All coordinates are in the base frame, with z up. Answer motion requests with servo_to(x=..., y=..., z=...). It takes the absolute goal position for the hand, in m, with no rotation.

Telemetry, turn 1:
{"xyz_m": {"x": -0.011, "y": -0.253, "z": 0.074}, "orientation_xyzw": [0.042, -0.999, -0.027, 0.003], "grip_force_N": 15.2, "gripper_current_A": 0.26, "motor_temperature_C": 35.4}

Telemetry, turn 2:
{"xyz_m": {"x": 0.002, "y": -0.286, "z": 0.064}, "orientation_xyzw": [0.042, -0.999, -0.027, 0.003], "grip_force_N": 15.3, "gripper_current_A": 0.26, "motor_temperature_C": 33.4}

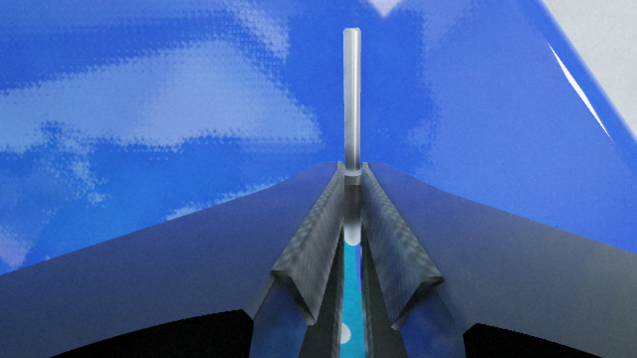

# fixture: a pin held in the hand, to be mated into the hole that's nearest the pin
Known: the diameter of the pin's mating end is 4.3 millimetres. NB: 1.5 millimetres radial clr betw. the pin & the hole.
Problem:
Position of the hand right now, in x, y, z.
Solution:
{"x": 0.002, "y": -0.286, "z": 0.064}
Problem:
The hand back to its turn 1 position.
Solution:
servo_to(x=-0.011, y=-0.253, z=0.074)
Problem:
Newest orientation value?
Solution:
[0.042, -0.999, -0.027, 0.003]
